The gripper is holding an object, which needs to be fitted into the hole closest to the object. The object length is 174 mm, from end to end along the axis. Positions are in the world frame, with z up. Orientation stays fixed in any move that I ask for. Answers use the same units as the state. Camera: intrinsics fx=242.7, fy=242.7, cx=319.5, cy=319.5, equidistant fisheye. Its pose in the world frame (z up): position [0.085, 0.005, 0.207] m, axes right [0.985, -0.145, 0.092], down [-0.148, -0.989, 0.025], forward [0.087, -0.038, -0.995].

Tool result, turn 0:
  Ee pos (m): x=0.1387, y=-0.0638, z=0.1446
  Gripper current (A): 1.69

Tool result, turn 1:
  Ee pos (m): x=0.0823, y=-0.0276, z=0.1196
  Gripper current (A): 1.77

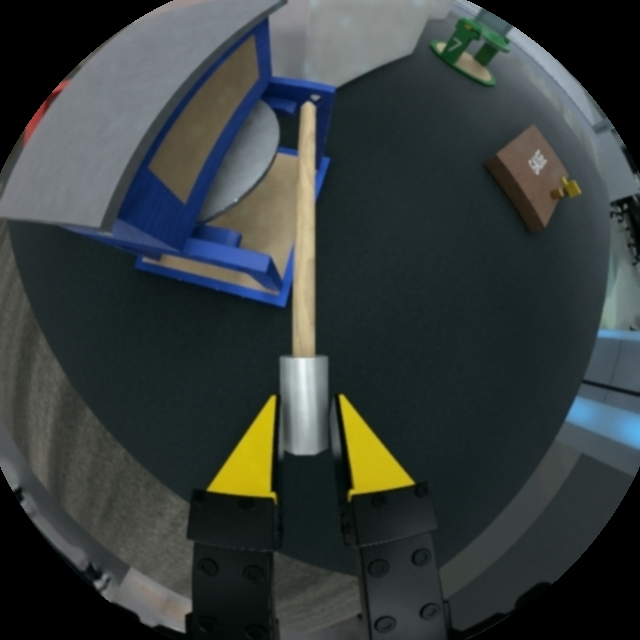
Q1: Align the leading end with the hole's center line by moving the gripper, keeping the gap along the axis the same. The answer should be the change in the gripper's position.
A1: x=0.0005, y=-0.0001, z=-0.0099
